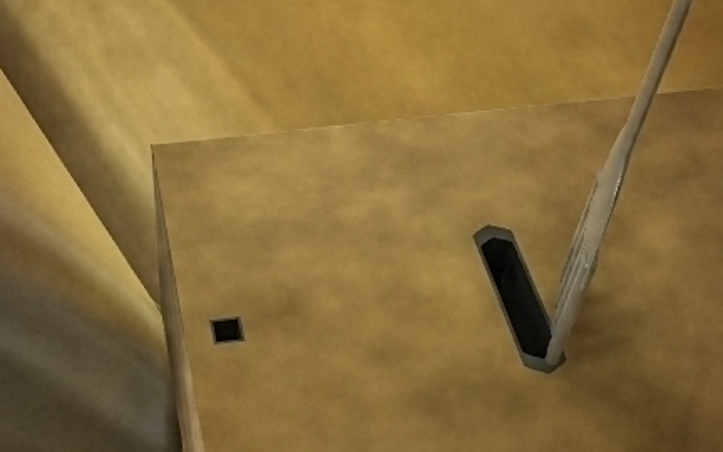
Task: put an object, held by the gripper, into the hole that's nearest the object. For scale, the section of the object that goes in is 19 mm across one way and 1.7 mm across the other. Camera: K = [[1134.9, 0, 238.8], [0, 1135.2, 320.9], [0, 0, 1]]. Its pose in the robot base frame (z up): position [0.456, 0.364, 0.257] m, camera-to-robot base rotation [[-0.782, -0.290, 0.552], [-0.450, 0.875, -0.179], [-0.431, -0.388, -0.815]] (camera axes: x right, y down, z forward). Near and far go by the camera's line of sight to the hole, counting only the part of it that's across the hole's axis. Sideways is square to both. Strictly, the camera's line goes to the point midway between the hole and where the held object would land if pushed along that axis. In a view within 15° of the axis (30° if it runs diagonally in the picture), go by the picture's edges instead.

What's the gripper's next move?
Turn the object 27° anticlockwise, as seen from its rear end. Move the object 6.1 mm to the left and 2.5 mm away from the viewer. Then guide it straight in.

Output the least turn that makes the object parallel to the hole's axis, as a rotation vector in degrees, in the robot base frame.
[0, 1, 0]

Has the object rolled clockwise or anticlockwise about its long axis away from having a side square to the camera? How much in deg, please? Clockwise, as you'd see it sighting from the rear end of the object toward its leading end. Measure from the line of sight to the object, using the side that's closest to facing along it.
anticlockwise, 9°

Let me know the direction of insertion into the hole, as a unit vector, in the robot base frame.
[0.26, 0.41, -0.87]

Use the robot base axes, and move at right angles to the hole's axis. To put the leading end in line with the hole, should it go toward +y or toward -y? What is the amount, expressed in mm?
-y, 1.7 mm

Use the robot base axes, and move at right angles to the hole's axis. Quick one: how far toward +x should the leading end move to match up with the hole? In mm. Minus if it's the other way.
6.3

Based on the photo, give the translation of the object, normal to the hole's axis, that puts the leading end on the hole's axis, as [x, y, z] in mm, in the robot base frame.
[6.3, -1.7, 1.1]

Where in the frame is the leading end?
x=558, y=316

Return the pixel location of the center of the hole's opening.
x=517, y=295

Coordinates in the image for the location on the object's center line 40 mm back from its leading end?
x=650, y=87

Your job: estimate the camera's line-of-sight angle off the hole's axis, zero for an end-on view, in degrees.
42°

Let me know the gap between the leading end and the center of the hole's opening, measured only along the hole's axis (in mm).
1.2 mm

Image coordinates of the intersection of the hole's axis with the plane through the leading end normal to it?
x=519, y=289

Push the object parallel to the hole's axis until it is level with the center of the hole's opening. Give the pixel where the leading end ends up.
x=556, y=322

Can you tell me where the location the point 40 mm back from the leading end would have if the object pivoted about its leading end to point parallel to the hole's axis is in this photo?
x=645, y=85

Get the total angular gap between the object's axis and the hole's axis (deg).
1°
